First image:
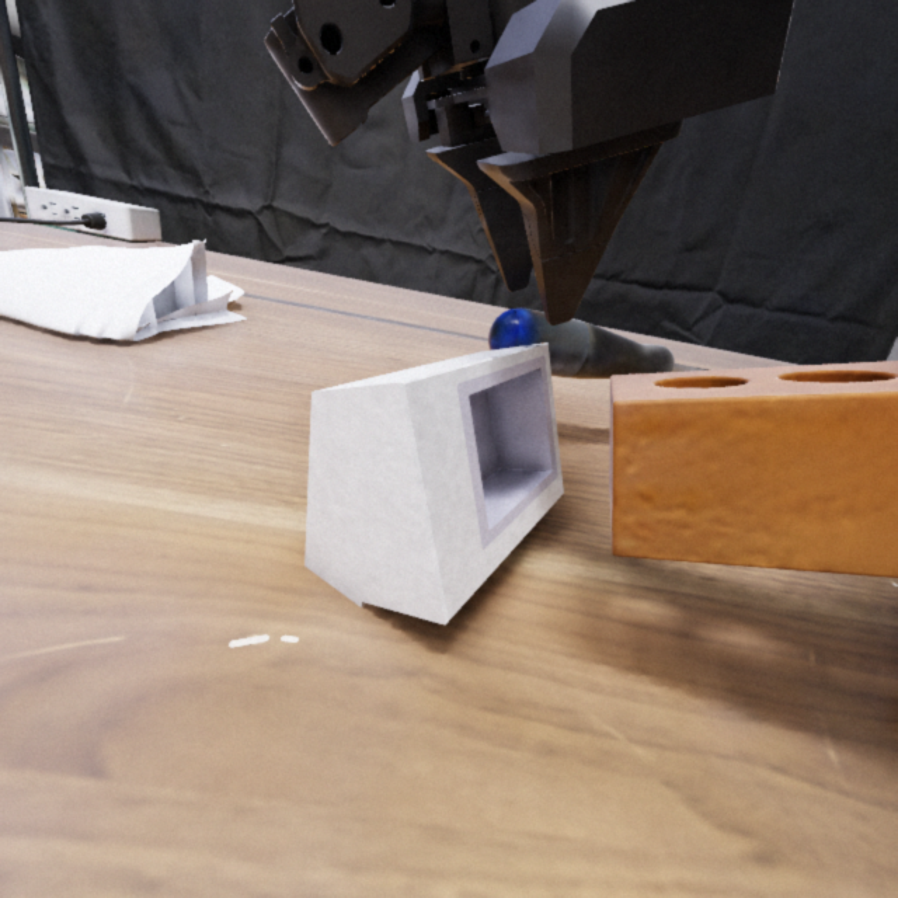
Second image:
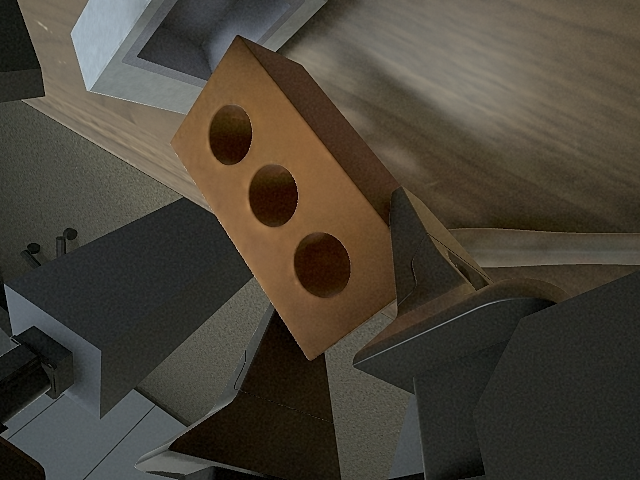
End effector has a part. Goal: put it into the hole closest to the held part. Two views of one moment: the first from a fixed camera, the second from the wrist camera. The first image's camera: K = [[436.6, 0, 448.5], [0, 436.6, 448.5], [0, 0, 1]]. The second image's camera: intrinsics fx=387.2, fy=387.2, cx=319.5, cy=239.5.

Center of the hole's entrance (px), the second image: (214, 31)
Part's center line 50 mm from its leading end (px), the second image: (306, 198)
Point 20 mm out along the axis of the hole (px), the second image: (230, 72)
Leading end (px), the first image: (610, 452)
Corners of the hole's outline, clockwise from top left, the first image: (468, 395), (540, 367), (552, 471), (489, 530)
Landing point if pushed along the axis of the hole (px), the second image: (214, 40)
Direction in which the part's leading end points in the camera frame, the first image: [-0.94, 0.00, 0.33]
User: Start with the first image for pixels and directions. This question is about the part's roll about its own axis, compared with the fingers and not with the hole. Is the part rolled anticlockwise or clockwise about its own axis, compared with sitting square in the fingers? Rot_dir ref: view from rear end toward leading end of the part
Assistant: Clockwise
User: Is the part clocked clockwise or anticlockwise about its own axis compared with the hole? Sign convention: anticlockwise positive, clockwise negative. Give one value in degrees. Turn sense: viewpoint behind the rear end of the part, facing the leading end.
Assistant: -1
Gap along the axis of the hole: 30 mm
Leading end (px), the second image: (236, 102)
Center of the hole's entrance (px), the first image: (517, 440)
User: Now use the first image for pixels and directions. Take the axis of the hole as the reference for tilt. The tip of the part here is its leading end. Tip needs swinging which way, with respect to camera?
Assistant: Away from the camera.
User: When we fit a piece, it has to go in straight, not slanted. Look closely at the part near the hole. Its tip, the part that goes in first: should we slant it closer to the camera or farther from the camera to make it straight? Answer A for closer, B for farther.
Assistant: B
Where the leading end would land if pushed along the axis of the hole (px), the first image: (513, 452)
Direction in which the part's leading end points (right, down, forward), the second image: [-0.56, -0.79, 0.25]
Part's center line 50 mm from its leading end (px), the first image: (830, 453)
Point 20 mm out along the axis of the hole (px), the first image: (579, 439)
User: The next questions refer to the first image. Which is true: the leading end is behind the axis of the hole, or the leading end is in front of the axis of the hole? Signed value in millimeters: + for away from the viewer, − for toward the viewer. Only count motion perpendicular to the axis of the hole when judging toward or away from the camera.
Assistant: -3
